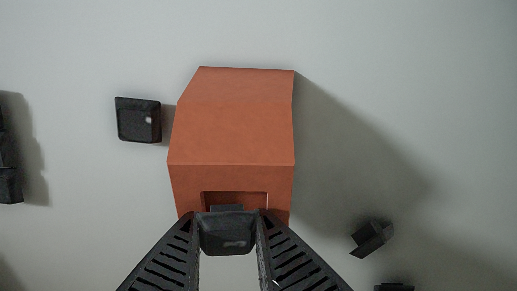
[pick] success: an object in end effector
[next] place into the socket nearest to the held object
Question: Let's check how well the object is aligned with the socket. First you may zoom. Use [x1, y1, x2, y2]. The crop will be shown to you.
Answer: [160, 120, 330, 290]
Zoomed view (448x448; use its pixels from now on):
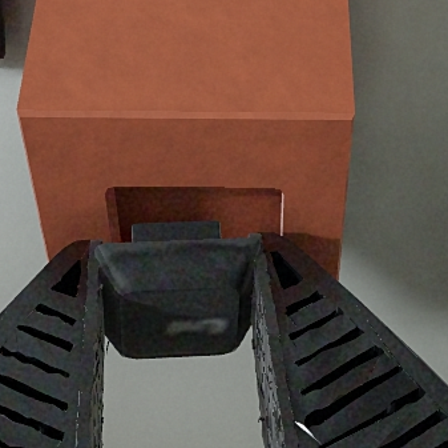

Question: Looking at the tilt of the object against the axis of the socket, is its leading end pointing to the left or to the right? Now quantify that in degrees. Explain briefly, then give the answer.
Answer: Leading end at (175, 248)
10 mm back along its center line: (179, 322)
If it were straight, that would be at (170, 323)
The difference has a component of 8.5 px to the right
At about 9.08 px/mm, that's 8.5 / 9.08 = 0.9 mm
Its tail end leans asin(0.9 / 10) = 5° that way, so its leading end points to the left
Answer: 5° left

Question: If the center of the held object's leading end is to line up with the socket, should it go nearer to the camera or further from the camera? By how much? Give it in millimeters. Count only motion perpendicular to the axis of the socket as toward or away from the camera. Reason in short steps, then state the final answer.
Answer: Leading end at (175, 248), socket at (196, 239)
Gap along the axis ≈ 1.4 mm
Pushed straight in, it lands at (176, 238)
Its miss has a component of 0.5 px nearer to the camera
Scale that way ≈ 4.98 px/mm
Offset = 0.5 / 4.98 = 0.1 mm
Answer: 0.1 mm further

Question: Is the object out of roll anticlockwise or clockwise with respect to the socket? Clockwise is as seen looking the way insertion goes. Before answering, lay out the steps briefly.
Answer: Across its leading end, its midline runs from (132, 249) to (218, 246)
Matched to the socket, that would run from (132, 251) to (218, 245)
So it's rolled about 3° clockwise
Answer: Clockwise

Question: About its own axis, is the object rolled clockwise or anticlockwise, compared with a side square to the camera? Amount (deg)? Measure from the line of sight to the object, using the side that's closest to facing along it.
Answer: 2° clockwise

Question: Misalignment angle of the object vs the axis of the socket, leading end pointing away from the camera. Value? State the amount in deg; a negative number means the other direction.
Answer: 1

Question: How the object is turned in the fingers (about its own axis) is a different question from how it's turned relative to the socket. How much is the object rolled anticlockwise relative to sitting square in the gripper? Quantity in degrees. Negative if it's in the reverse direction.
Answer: -1

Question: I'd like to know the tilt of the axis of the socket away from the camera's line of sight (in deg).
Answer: 55
